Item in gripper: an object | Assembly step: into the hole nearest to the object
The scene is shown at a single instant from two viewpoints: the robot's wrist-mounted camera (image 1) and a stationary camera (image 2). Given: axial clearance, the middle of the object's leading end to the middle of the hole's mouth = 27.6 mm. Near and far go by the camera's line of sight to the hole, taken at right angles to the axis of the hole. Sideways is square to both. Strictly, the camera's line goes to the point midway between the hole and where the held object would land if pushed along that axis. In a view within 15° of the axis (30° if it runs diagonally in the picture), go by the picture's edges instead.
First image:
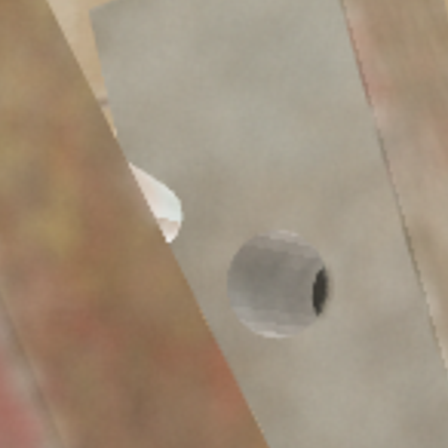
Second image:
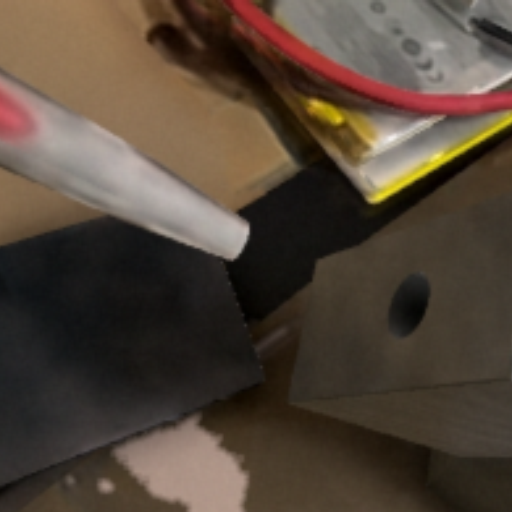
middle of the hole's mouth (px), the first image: (276, 283)
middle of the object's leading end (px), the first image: (150, 216)
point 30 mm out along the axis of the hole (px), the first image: (142, 263)
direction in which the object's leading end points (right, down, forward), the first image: [0.48, 0.15, 0.86]
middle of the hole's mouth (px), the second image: (408, 305)
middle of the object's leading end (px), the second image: (238, 240)
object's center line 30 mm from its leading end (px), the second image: (23, 130)
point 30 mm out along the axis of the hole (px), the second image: (234, 232)
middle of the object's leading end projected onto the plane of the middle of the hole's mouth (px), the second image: (394, 305)
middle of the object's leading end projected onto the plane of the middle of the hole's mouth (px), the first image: (271, 241)
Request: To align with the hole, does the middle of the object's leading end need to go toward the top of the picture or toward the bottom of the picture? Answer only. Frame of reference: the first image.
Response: down
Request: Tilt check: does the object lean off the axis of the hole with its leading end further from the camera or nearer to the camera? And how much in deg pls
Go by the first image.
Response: further, 4°
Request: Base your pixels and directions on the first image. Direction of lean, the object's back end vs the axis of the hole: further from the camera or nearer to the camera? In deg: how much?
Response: nearer, 4°
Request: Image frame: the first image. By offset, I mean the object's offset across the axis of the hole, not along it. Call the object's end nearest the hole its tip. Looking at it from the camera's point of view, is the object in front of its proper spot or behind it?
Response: behind
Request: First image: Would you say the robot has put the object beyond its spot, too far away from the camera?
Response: Yes
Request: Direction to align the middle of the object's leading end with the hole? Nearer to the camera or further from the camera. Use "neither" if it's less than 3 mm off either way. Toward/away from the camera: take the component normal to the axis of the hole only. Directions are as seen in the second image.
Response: nearer
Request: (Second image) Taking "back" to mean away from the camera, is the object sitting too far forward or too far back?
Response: too far back
